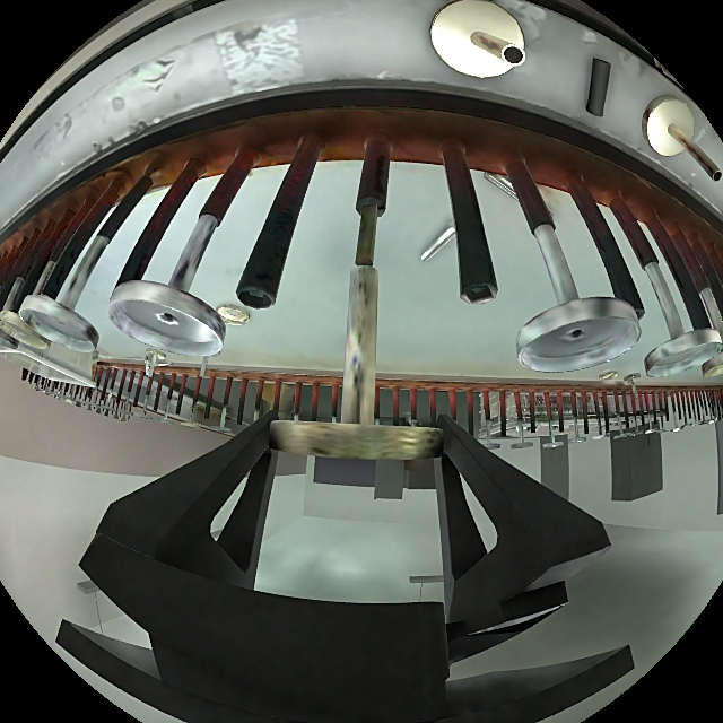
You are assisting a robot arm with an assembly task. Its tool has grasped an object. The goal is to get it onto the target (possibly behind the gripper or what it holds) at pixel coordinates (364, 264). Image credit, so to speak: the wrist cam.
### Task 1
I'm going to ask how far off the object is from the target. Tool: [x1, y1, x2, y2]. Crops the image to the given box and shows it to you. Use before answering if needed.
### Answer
[310, 240, 430, 360]
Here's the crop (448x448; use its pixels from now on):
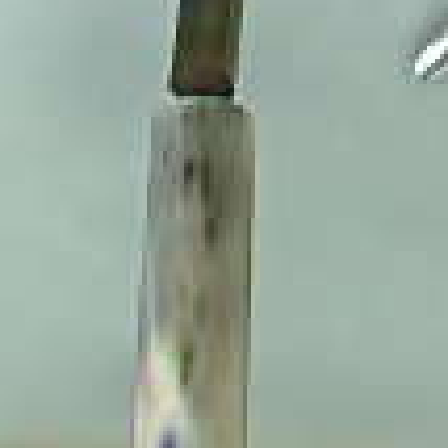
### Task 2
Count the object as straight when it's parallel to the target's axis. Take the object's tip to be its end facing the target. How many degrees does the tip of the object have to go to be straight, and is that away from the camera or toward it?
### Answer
6°, away from the camera
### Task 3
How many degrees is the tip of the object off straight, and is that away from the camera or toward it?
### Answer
6°, toward the camera
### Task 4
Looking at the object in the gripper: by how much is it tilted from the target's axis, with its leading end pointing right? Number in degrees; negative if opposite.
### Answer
-1
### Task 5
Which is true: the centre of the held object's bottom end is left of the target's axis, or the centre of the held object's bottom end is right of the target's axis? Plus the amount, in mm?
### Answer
Right, 0.5 mm
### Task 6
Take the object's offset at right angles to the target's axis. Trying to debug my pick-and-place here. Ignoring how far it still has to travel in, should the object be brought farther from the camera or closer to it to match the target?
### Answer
Closer
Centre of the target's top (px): (202, 90)
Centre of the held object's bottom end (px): (204, 124)
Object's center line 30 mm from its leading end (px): (192, 357)
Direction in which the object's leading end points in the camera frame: [0.05, -0.97, 0.25]
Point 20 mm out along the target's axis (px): (192, 228)
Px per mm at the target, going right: 8.3
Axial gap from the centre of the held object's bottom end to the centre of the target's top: 3.7 mm
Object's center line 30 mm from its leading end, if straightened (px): (188, 346)
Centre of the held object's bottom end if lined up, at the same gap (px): (200, 114)
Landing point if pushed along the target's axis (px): (205, 100)
